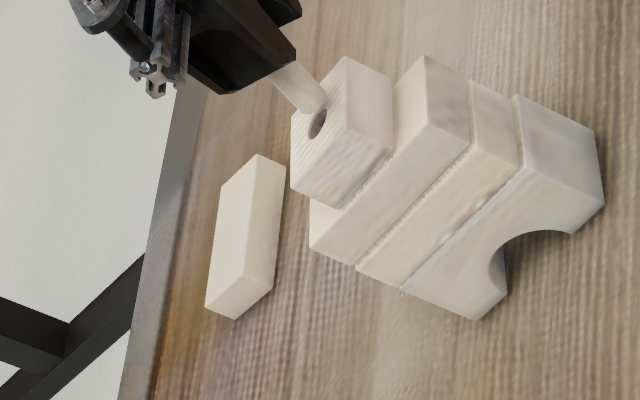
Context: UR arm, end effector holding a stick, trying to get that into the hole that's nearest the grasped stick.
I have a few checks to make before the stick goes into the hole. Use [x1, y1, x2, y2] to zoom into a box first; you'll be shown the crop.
[240, 50, 370, 180]
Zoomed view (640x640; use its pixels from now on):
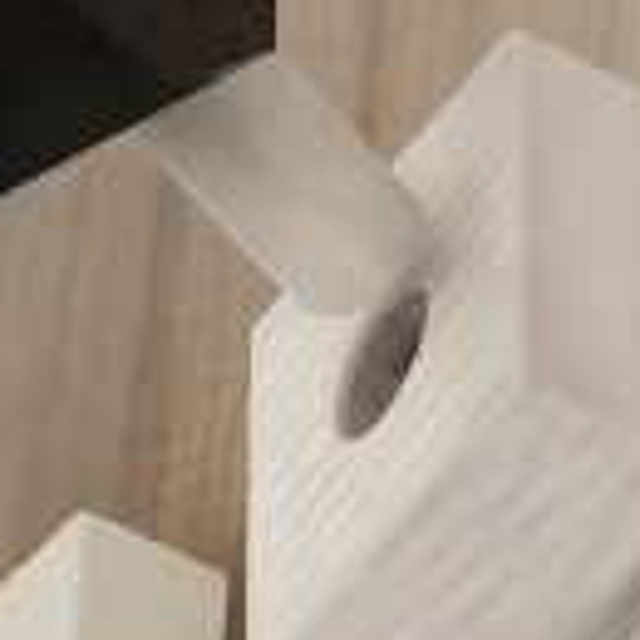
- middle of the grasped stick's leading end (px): (363,255)
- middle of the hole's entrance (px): (377,360)
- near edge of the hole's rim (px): (405,373)
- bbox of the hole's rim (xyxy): [332, 283, 422, 437]
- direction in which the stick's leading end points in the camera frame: [0.58, 0.56, 0.59]
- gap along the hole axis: 3.5 mm
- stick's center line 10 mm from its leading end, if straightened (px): (214,185)
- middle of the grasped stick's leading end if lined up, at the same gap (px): (326,336)
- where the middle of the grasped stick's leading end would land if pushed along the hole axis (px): (414,279)
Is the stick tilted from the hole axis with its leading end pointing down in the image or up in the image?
down
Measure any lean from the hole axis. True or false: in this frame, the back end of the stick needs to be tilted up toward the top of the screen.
False
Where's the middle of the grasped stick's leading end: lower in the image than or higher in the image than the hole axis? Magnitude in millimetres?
higher, 5.1 mm
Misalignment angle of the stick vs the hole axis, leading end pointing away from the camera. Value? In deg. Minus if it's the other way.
15
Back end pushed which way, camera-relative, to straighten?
Away from the camera.
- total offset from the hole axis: 5.1 mm
